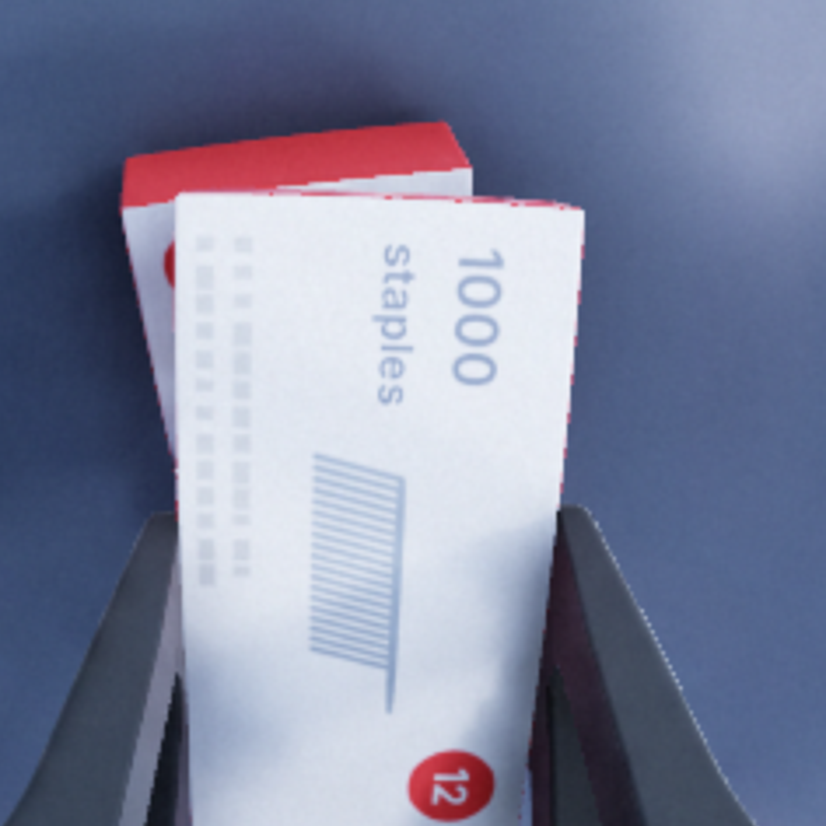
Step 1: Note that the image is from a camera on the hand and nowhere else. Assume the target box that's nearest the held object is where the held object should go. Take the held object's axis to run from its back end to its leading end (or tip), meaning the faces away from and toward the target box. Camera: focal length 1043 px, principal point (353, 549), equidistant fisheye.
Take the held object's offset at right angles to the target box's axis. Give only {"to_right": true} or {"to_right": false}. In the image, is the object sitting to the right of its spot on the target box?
{"to_right": true}
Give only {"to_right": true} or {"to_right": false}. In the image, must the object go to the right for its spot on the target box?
{"to_right": false}
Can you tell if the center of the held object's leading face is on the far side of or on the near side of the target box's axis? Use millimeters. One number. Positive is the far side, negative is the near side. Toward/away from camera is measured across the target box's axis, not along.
-3
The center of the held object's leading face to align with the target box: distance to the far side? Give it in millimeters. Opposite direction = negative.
3
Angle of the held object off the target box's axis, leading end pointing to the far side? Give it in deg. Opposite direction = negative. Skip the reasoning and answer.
26
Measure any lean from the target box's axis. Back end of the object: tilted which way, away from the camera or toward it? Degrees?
Toward the camera, 26°
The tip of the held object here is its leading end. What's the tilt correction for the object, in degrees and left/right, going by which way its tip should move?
4° left
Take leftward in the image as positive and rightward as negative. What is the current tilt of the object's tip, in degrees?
-4°
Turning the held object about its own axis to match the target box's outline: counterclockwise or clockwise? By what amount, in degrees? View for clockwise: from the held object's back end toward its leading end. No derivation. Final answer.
Counterclockwise, 6 degrees
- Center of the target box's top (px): (319, 436)
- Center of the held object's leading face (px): (365, 513)
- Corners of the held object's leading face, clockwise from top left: (195, 187), (559, 202), (503, 781), (204, 772)
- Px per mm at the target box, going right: 8.3
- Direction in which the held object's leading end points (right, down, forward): [0.00, -0.37, 0.93]
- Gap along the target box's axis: 17 mm
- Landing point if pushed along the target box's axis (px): (343, 412)
